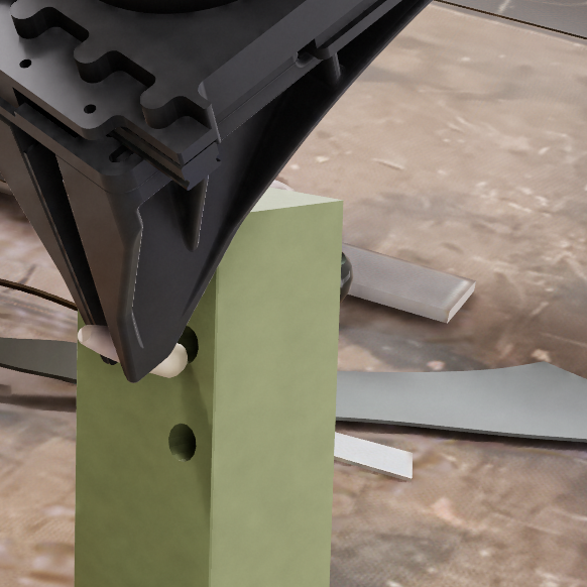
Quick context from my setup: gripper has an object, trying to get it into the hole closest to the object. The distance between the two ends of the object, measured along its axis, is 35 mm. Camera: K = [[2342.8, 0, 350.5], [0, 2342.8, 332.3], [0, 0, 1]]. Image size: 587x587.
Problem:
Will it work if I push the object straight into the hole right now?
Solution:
No. Swing the object's rear end 17° down in the image and 13° away from the camera, pivoting on its leading end. Move the object 3.5 mm up in the image and 2.1 mm towards the camera. Then guide it straight in.
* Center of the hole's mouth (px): (184, 344)
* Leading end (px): (176, 361)
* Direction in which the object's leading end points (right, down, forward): [0.53, 0.19, 0.82]
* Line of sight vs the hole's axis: 48°
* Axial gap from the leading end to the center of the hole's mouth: 1.4 mm
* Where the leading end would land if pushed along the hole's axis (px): (181, 360)
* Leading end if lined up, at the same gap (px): (180, 345)
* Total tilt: 21°
